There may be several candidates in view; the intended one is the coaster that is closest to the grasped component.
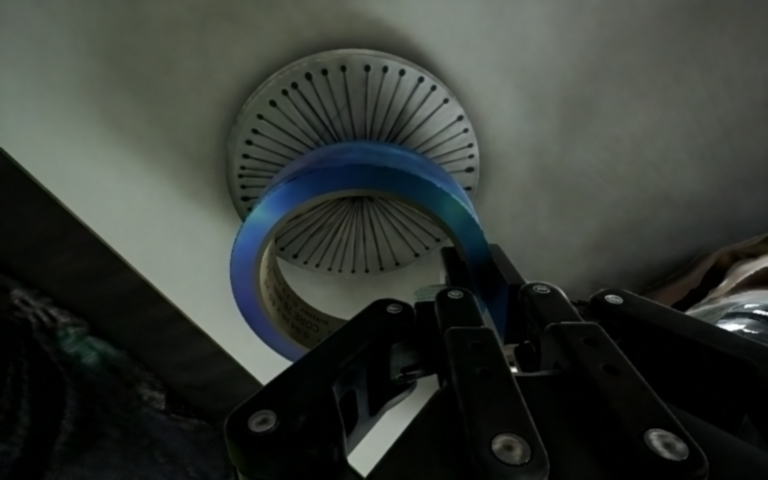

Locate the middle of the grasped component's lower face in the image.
[364, 252]
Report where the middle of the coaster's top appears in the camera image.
[356, 185]
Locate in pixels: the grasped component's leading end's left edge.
[249, 257]
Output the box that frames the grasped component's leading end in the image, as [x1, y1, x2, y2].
[248, 140, 480, 338]
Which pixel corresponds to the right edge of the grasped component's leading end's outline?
[480, 248]
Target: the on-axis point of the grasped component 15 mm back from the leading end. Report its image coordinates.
[362, 273]
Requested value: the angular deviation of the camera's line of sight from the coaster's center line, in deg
30.3°
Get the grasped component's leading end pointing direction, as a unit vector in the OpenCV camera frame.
[0.00, -0.51, 0.86]
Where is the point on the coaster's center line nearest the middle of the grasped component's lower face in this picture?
[357, 204]
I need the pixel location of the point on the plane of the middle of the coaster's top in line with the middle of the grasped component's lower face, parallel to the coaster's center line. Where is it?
[362, 233]
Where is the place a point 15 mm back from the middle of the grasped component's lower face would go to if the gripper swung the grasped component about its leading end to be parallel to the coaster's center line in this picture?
[366, 277]
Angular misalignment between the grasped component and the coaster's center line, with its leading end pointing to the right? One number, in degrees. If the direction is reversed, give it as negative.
4.7
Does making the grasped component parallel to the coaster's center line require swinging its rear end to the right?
yes
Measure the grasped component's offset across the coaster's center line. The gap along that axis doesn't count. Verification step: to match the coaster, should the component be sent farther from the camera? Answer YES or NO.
NO
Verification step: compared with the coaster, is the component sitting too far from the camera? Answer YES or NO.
YES
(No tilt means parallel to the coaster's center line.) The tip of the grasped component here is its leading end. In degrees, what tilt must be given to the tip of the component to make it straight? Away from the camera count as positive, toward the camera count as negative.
-7.3°
